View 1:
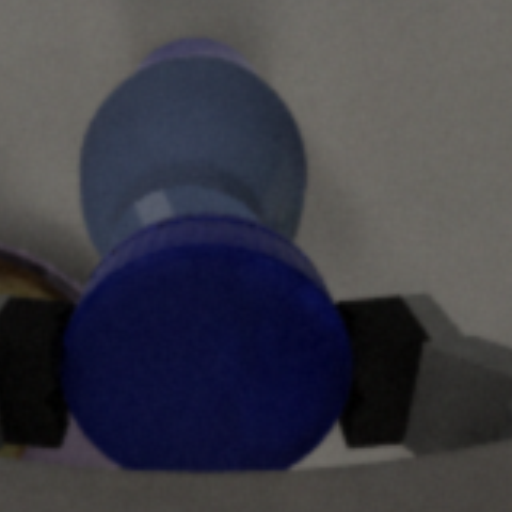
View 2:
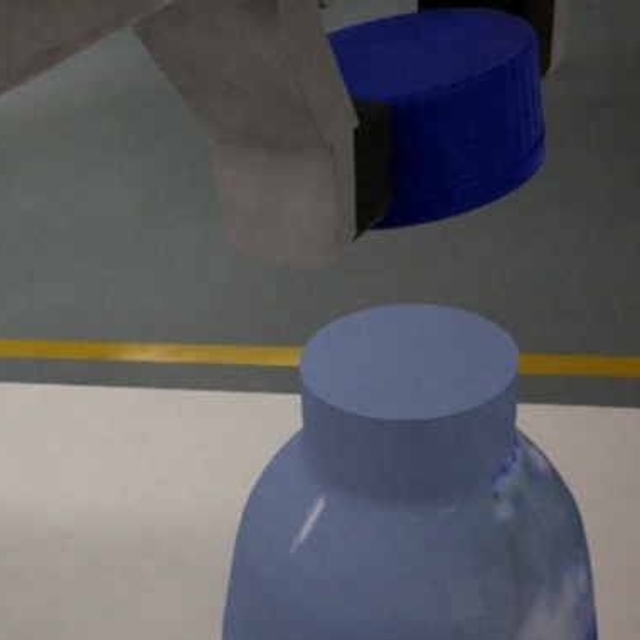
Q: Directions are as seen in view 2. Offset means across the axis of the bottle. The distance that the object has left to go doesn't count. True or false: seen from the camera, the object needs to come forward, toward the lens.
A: True

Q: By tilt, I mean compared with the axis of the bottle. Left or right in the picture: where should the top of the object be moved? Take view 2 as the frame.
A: Right

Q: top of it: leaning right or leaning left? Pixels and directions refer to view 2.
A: left

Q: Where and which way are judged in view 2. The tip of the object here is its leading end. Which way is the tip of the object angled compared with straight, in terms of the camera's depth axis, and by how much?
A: Toward the camera, 3°

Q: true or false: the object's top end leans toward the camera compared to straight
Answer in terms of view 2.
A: false

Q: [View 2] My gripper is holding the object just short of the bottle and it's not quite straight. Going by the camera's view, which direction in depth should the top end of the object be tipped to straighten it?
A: Toward the camera
